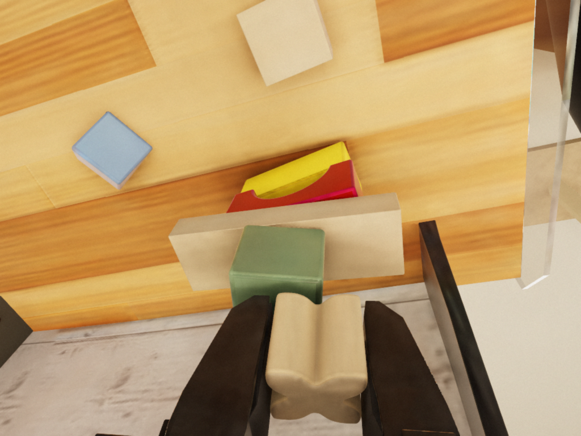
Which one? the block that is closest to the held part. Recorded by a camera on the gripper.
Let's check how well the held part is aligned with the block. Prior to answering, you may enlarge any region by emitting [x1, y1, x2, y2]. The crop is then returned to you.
[120, 76, 480, 436]
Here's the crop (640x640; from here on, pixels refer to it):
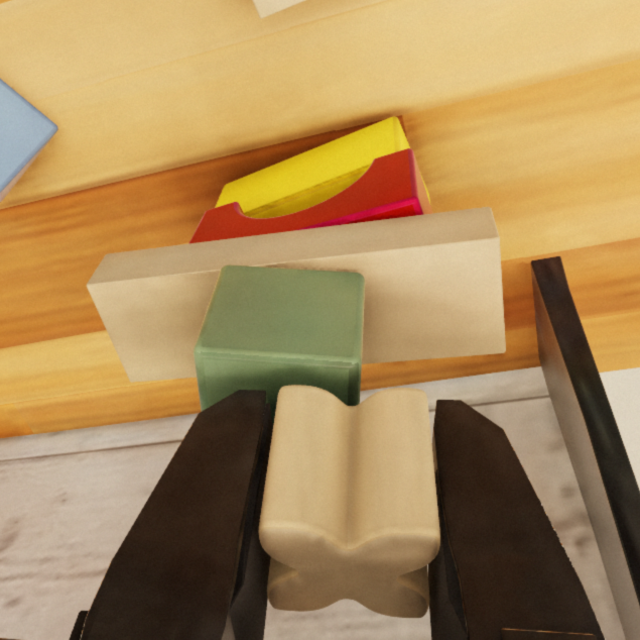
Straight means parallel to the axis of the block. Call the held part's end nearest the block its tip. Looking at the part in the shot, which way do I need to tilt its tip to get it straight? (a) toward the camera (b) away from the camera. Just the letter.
b
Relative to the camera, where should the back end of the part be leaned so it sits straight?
Toward the camera
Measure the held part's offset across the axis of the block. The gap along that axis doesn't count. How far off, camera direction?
2.8 mm too close to the camera.
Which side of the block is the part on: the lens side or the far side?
the lens side
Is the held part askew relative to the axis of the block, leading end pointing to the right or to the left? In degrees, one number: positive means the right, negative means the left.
-1
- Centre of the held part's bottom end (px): [351, 430]
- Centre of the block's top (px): [278, 419]
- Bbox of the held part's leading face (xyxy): [276, 379, 428, 476]
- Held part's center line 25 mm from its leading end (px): [347, 576]
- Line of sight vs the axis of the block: 48°
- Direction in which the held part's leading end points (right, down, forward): [0.08, -0.60, 0.79]
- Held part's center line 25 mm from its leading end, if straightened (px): [344, 568]
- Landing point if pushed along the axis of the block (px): [352, 417]
